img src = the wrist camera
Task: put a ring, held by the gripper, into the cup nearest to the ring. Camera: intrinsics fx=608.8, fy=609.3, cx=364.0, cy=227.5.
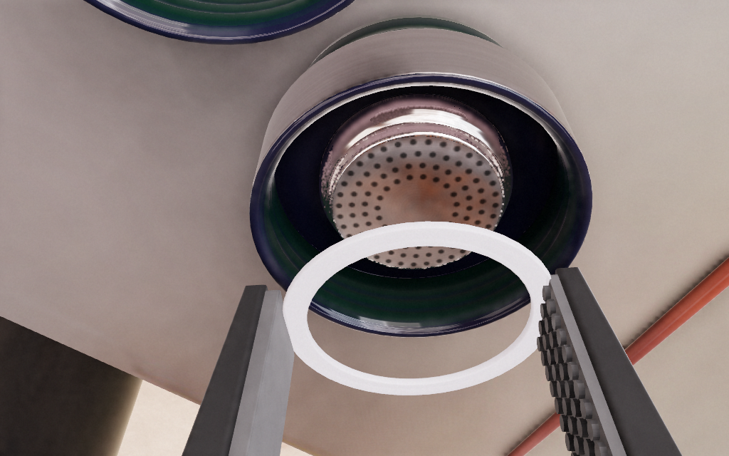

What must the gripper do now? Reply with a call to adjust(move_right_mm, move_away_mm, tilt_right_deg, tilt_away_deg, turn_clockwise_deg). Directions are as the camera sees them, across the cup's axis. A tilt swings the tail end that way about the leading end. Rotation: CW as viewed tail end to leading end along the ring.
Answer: adjust(1.6, -20.8, -1, -4, 0)
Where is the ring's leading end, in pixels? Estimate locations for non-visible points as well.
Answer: (418, 317)
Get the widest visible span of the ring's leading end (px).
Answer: 274
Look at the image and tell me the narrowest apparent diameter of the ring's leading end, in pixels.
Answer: 167
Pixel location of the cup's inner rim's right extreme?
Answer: (583, 217)
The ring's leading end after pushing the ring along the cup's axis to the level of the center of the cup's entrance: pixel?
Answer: (416, 300)
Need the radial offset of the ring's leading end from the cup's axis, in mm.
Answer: 20.9
